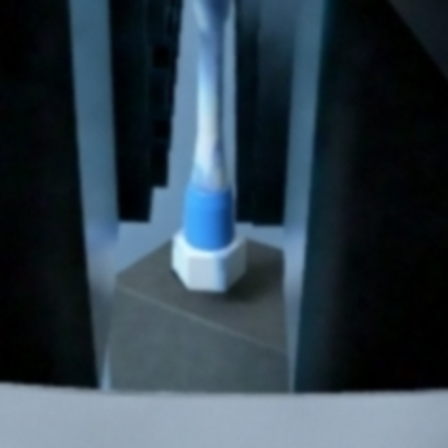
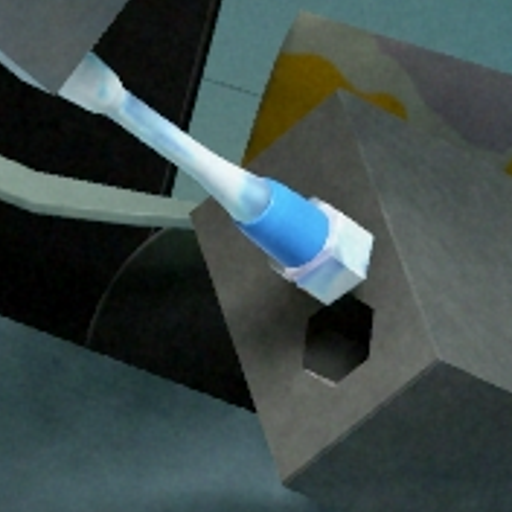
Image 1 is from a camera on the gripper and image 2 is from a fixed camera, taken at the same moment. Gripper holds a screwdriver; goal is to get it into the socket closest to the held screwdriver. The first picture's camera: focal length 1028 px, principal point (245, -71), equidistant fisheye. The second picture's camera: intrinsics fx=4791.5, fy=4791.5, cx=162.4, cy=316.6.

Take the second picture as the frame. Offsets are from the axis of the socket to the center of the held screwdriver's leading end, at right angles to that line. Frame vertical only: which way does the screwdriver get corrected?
Toward the bottom
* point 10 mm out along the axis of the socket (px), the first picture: (208, 211)
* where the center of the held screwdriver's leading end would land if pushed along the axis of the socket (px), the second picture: (365, 276)
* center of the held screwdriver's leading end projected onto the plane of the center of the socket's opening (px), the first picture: (208, 299)
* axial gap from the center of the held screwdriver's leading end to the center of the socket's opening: 4 mm
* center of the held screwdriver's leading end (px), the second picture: (337, 263)
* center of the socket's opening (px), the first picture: (207, 273)
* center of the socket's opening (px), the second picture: (337, 338)
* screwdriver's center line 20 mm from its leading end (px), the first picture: (210, 146)
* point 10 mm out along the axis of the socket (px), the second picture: (272, 308)
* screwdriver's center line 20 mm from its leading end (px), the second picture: (218, 176)
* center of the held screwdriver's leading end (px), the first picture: (209, 272)
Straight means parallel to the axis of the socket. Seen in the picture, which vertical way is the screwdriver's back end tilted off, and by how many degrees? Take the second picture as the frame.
Up, 8°
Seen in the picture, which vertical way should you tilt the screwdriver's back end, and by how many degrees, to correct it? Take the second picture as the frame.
Down, 8°
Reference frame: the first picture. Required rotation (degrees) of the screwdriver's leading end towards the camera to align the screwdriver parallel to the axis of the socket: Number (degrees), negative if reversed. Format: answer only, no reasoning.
8
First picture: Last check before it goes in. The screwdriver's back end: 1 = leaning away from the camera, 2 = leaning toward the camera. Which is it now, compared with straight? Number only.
2
